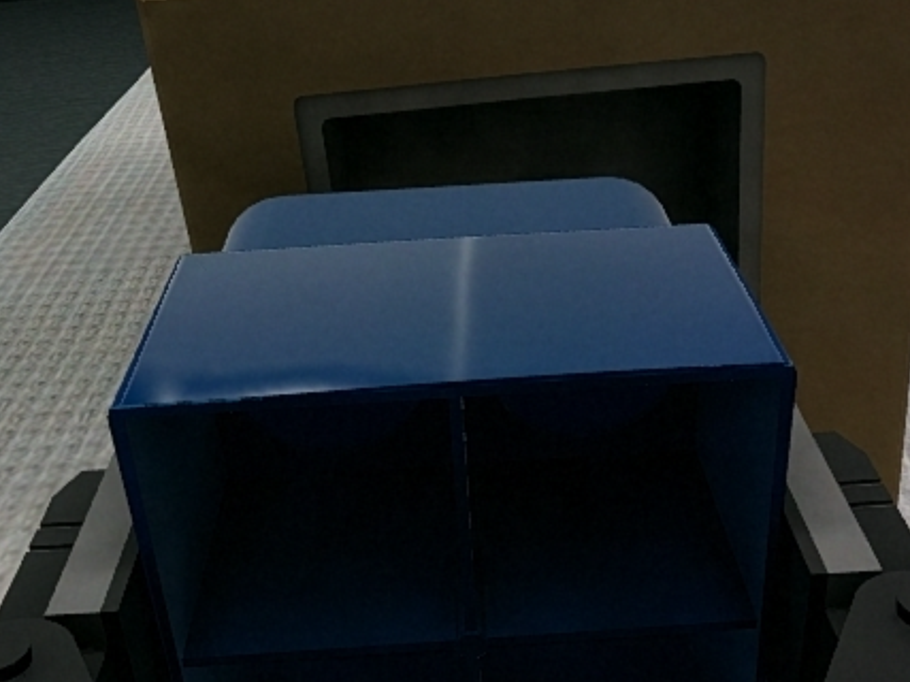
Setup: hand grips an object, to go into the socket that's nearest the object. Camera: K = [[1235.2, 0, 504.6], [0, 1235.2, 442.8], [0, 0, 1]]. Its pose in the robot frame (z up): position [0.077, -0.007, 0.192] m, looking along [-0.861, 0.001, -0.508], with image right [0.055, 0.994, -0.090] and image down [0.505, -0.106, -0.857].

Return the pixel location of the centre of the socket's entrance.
[544, 293]
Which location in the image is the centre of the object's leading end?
[458, 385]
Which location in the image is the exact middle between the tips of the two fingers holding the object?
[463, 478]
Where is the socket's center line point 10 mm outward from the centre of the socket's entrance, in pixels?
[550, 318]
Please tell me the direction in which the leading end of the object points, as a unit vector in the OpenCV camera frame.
[-0.05, -0.51, 0.86]
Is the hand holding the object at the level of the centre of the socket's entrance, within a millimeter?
no
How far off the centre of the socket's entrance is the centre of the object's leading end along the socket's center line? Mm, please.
28 mm
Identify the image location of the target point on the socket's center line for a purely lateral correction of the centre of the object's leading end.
[560, 371]
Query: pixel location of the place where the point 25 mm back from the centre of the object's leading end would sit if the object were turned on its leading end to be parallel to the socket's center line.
[462, 476]
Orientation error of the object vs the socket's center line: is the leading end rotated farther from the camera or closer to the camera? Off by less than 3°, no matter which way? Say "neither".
neither
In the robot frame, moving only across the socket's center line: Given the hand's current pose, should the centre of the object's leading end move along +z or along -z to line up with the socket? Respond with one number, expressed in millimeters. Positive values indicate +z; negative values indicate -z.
0
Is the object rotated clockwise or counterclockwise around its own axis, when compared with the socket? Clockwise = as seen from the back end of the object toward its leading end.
clockwise
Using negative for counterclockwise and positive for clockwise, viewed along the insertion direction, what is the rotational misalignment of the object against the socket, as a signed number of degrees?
+2.4°
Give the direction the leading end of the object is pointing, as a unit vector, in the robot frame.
[-1.00, 0.00, 0.01]
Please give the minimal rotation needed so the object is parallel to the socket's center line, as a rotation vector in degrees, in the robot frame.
[0, -1, 0]
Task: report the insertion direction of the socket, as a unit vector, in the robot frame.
[-1.00, 0.00, 0.00]
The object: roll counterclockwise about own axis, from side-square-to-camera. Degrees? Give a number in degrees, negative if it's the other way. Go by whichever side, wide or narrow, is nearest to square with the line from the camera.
+1.2
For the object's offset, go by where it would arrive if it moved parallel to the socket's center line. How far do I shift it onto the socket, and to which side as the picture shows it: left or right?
15 mm to the right
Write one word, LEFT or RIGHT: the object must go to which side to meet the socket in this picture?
RIGHT
